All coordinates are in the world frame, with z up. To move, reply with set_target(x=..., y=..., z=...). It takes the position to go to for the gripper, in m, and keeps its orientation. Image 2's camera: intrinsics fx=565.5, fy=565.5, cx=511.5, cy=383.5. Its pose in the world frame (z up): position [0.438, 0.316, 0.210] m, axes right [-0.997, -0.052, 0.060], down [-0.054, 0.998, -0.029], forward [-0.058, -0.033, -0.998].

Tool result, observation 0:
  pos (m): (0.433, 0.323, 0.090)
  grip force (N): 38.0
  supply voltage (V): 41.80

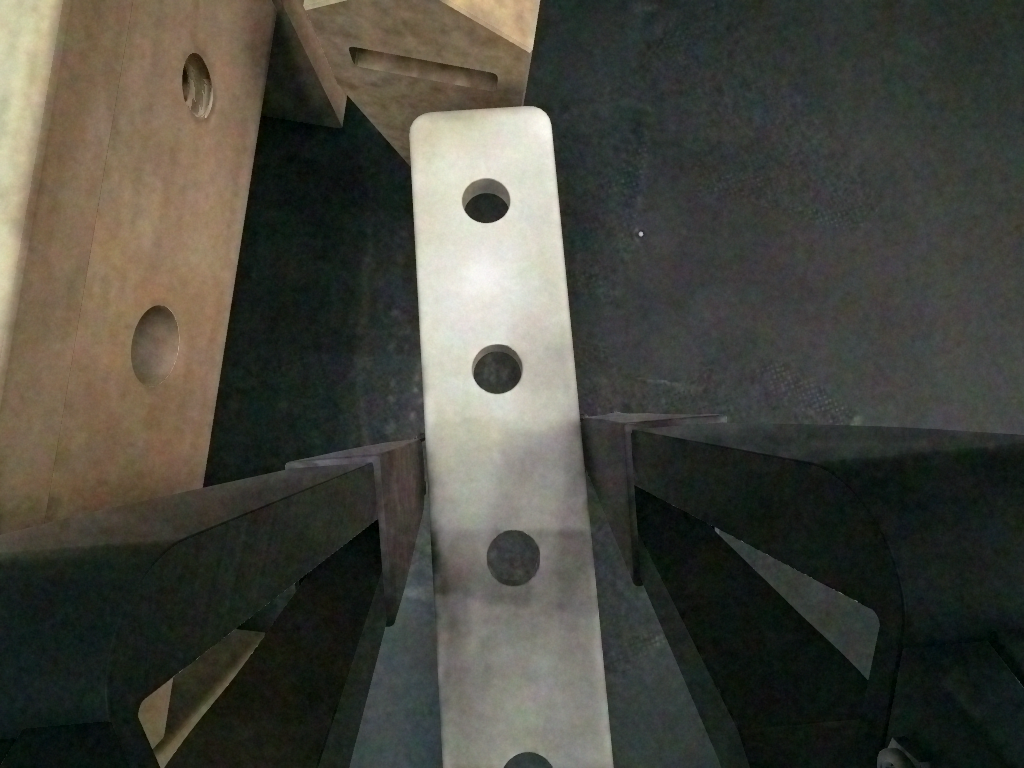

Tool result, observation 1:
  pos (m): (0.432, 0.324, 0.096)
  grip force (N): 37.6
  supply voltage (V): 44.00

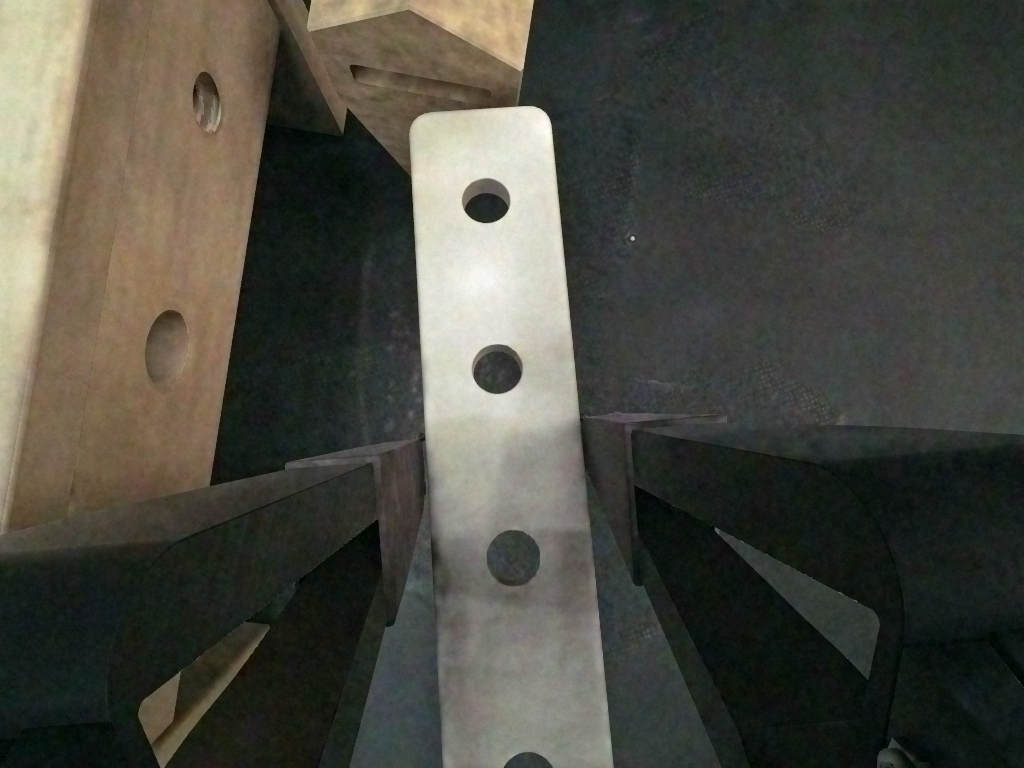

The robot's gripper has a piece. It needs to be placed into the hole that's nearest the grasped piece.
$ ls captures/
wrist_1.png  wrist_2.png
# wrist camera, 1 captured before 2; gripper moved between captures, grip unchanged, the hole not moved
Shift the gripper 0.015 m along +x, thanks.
set_target(x=0.447, y=0.324, z=0.096)
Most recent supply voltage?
44.00 V
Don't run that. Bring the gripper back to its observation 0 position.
set_target(x=0.433, y=0.323, z=0.090)
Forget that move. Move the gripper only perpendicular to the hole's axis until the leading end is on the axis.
set_target(x=0.446, y=0.323, z=0.093)
